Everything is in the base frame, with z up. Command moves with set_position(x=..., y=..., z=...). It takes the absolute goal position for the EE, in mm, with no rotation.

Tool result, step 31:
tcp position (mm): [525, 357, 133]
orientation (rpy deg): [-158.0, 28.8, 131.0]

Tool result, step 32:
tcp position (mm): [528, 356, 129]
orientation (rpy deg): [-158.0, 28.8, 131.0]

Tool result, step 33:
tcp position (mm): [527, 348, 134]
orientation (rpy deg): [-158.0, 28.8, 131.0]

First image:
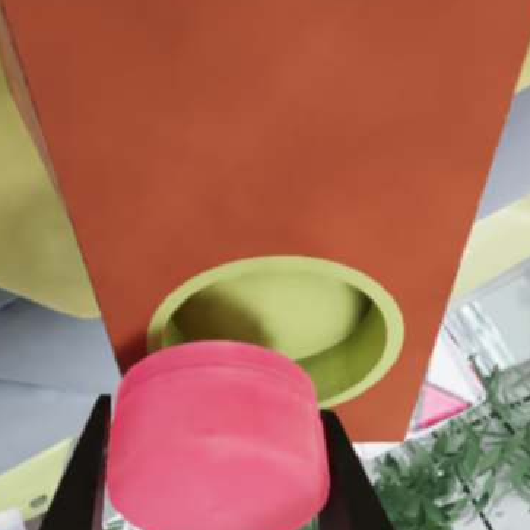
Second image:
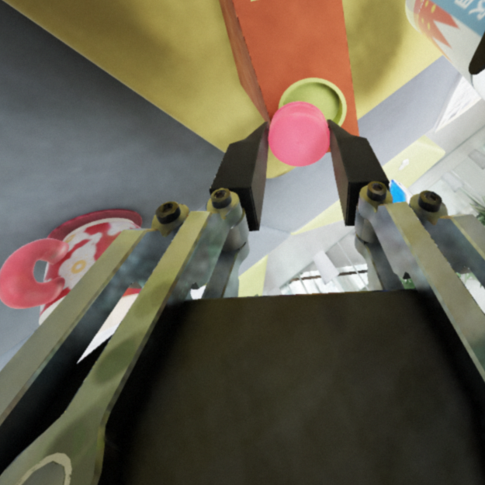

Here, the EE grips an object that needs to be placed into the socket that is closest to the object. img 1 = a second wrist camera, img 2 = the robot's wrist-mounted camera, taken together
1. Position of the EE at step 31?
[525, 357, 133]
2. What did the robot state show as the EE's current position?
[527, 348, 134]
